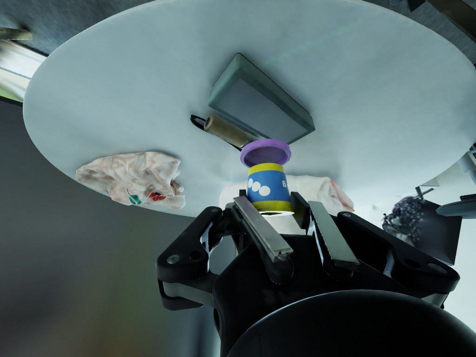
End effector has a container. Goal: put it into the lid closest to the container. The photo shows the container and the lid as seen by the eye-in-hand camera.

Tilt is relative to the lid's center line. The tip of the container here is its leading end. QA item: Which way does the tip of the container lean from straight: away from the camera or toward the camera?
The tip leans 5° toward the camera.

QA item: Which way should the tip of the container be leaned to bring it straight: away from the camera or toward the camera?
The tip should be leaned 5° away from the camera.

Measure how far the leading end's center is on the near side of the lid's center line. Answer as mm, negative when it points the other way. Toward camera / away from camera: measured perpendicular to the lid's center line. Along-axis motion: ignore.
-13

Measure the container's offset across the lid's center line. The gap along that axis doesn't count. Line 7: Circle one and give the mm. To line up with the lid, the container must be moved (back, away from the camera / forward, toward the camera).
Forward, toward the camera, 13 mm

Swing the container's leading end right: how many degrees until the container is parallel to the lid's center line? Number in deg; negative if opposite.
1
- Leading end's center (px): (265, 169)
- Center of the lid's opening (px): (265, 159)
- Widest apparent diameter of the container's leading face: 36 px
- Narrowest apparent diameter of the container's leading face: 13 px
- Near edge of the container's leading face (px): (265, 162)
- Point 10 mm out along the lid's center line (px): (265, 167)
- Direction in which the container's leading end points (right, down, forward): [-0.01, -0.94, 0.33]
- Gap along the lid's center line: 6 mm
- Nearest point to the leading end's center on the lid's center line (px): (265, 164)
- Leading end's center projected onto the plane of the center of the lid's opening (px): (265, 165)
